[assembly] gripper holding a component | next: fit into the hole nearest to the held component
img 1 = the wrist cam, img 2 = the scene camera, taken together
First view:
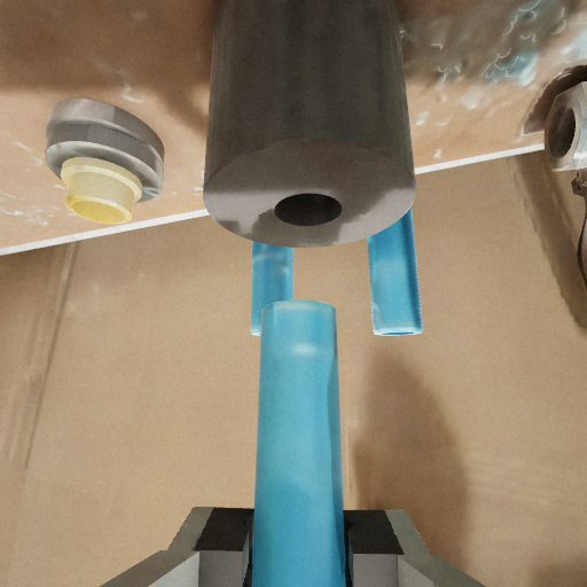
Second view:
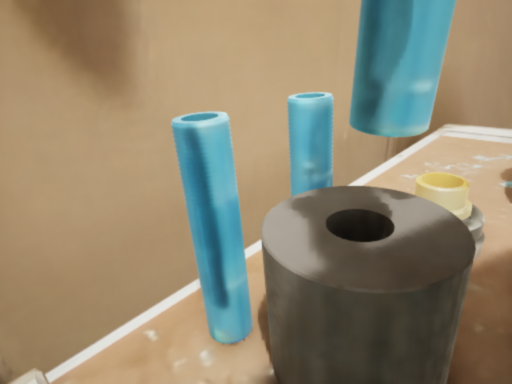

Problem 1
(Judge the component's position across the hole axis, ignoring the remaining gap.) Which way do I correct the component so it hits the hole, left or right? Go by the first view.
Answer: right
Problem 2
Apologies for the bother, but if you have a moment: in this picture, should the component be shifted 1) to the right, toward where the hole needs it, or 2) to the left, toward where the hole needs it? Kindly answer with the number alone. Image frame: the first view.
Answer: 1
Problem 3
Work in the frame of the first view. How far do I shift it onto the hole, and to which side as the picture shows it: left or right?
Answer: 3 mm to the right
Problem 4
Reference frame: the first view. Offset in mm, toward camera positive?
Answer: 6 mm
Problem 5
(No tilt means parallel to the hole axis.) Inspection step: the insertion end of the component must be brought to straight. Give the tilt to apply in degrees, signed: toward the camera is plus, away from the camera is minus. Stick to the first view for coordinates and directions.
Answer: 5°
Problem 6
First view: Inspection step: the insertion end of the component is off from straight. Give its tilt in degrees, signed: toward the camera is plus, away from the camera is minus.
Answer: -5°
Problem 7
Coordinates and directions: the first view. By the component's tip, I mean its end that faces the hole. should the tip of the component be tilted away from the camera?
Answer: no
